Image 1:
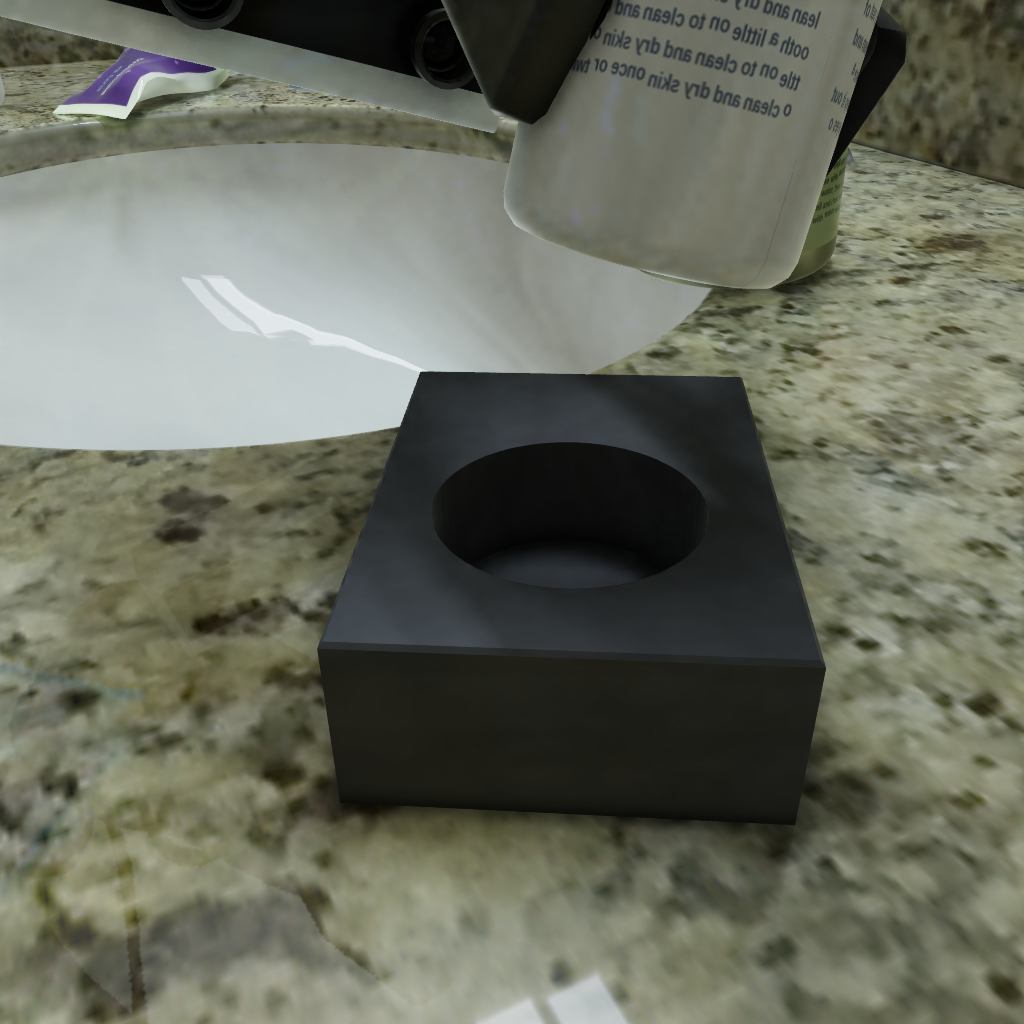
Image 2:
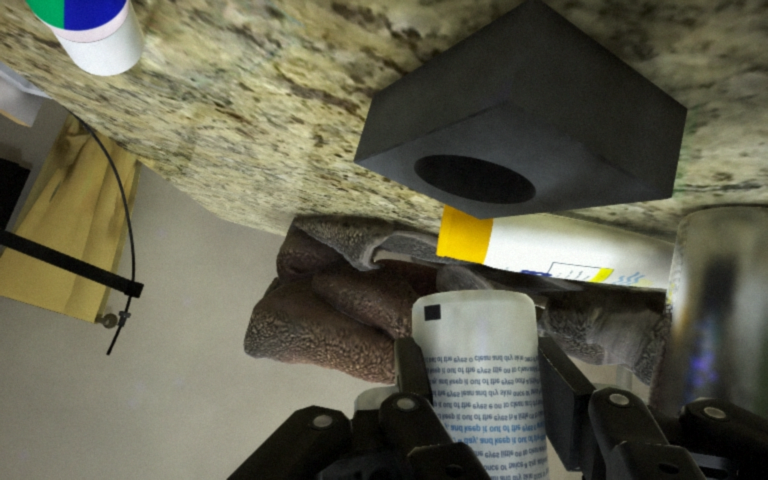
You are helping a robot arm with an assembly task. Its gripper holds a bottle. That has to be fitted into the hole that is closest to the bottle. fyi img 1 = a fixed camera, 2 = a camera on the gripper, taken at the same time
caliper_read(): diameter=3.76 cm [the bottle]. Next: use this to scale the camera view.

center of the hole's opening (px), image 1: (569, 506)
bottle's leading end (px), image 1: (641, 256)
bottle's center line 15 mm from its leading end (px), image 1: (674, 133)
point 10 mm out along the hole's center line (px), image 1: (570, 445)
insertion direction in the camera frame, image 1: [0.01, 0.85, 0.53]
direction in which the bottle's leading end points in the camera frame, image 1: [-0.22, 0.91, 0.36]
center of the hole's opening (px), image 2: (473, 181)
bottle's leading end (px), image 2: (471, 296)
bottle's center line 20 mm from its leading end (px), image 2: (475, 362)
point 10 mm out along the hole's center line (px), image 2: (465, 210)
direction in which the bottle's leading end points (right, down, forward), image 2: [-0.01, -0.97, 0.25]
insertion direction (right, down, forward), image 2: [0.27, -0.95, 0.18]
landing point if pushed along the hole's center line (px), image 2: (498, 190)
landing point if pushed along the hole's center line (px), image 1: (627, 499)
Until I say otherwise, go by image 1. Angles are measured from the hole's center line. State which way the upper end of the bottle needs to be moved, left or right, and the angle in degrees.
Left, 12 degrees
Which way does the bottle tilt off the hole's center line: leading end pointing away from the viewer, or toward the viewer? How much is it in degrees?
toward, 11 degrees
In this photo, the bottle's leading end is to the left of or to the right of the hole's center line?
right
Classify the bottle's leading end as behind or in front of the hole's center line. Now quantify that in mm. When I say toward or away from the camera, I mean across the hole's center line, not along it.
behind, 2.6 mm
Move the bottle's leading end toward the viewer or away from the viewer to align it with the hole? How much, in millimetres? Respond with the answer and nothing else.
toward, 2.6 mm
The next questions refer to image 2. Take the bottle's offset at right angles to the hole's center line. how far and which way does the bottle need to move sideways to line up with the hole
8.3 mm left
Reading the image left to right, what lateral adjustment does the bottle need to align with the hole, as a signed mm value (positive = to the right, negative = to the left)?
-8.3 mm
